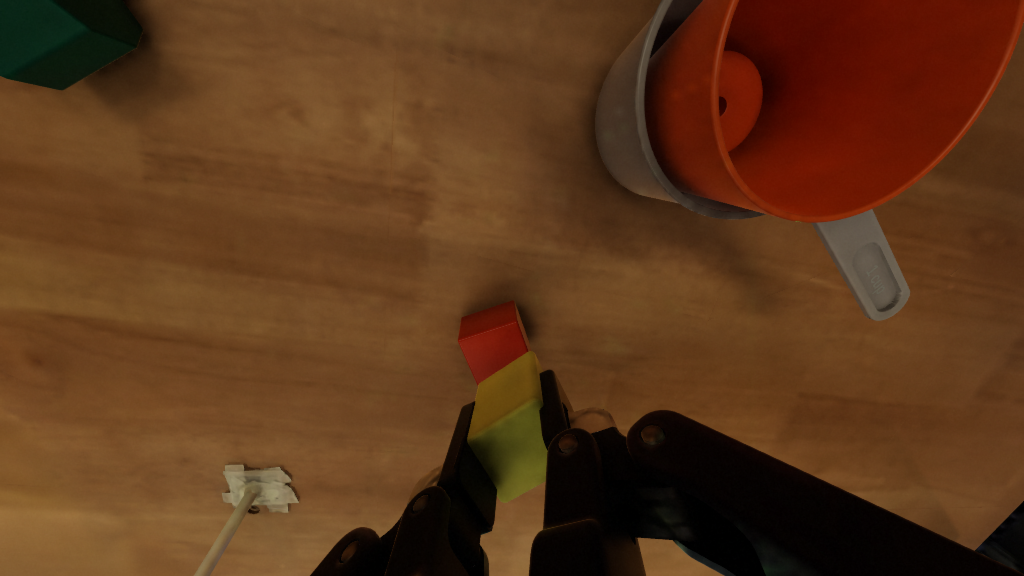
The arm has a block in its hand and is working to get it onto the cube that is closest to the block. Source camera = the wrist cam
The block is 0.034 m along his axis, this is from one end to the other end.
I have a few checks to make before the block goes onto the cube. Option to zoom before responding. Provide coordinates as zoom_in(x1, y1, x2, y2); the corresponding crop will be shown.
zoom_in(400, 280, 620, 500)
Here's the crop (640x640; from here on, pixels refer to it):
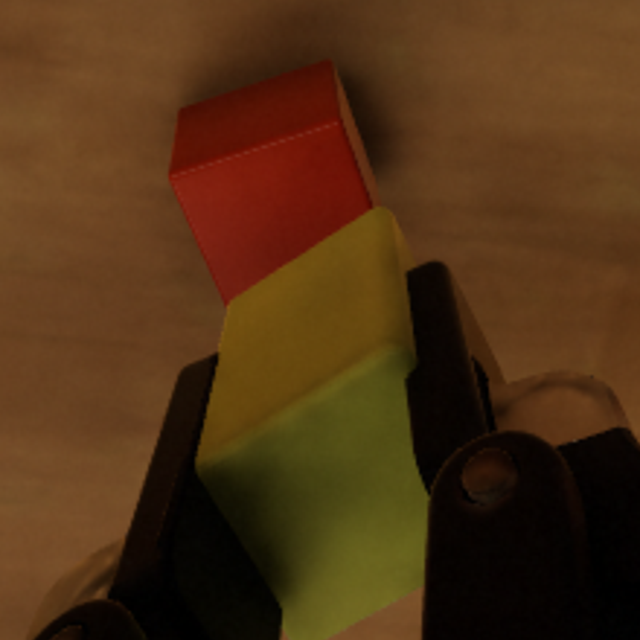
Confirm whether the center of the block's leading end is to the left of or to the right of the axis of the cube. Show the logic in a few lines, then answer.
Leading end at (345, 328), cube at (283, 222)
Gap along the axis ≈ 30.8 mm
Pushed straight on, it lands at (329, 217)
Its miss has a component of 46.3 px to the right
Scale that way ≈ 5.53 px/mm
Offset = 46.3 / 5.53 = 8.4 mm
Final answer: Right
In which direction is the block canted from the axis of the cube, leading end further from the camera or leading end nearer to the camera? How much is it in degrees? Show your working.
Leading end at (345, 328)
30 mm back along its center line: (348, 480)
If it were straight, that would be at (371, 498)
The difference has a component of 19.3 px nearer to the camera
At about 6.59 px/mm, that's 19.3 / 6.59 = 2.9 mm
Its rear end leans asin(2.9 / 30) = 6° that way, so its leading end points further from the camera
Final answer: 6° further
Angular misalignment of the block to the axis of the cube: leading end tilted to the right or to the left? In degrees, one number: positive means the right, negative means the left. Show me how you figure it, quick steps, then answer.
Leading end at (345, 328)
30 mm back along its center line: (348, 480)
If it were straight, that would be at (371, 498)
The difference has a component of 21.9 px to the left
At about 8.64 px/mm, that's 21.9 / 8.64 = 2.5 mm
Its rear end leans asin(2.5 / 30) = 5° that way, so its leading end points to the right
Final answer: 5
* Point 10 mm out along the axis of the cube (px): (284, 254)
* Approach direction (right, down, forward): [-0.08, -0.33, 0.94]
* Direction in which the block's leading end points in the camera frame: [0.01, -0.24, 0.97]
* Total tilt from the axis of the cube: 7°
